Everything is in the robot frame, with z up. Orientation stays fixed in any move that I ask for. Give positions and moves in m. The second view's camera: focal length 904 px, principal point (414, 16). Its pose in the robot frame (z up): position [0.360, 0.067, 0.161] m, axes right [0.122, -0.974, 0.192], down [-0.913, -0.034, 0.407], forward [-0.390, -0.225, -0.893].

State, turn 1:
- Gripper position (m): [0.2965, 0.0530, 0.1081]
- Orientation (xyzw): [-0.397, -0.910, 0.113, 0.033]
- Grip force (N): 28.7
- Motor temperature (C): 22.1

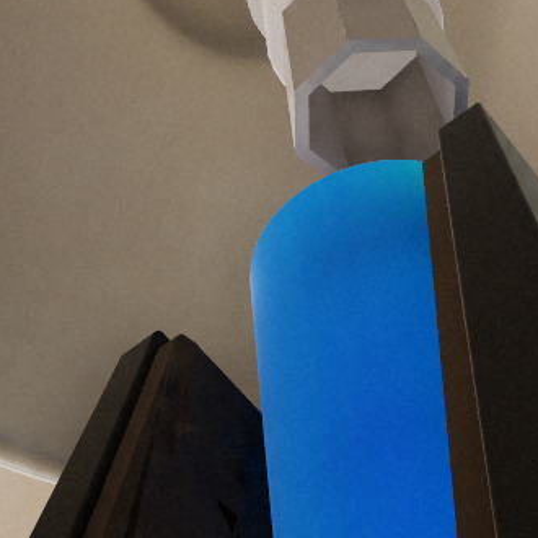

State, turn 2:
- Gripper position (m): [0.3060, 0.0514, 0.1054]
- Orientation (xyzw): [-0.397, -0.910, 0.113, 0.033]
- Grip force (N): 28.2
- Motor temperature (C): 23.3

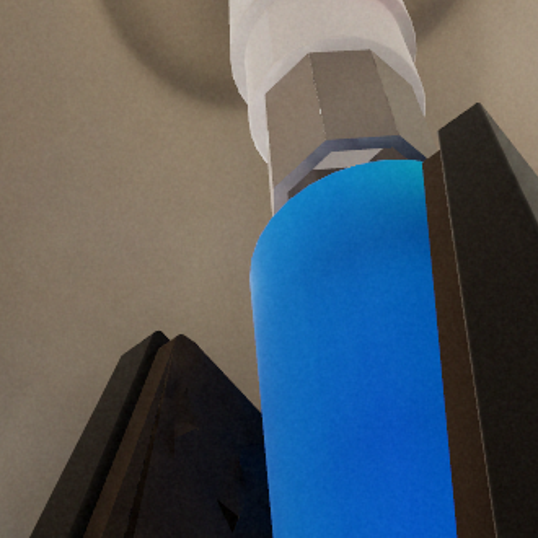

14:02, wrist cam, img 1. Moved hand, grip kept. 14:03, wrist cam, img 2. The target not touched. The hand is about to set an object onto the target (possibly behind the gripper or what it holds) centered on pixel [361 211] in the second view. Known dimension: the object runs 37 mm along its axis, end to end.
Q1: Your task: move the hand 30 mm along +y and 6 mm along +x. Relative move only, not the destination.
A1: [0.0060, 0.0300, 0.0000]
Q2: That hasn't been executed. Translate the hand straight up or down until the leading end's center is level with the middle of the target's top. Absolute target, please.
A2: [0.3060, 0.0514, 0.0975]
